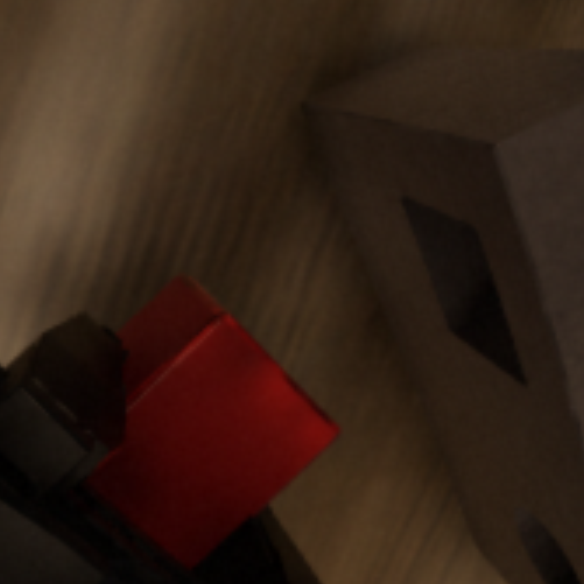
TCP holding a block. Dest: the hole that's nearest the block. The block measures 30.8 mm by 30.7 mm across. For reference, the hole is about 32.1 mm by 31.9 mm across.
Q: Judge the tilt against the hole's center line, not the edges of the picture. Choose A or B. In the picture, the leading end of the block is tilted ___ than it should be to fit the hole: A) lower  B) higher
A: B
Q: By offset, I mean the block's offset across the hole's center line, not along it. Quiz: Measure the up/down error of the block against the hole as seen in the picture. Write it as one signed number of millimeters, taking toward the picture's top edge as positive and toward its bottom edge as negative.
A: +7.0 mm
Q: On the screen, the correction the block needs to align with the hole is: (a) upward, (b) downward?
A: (b) downward
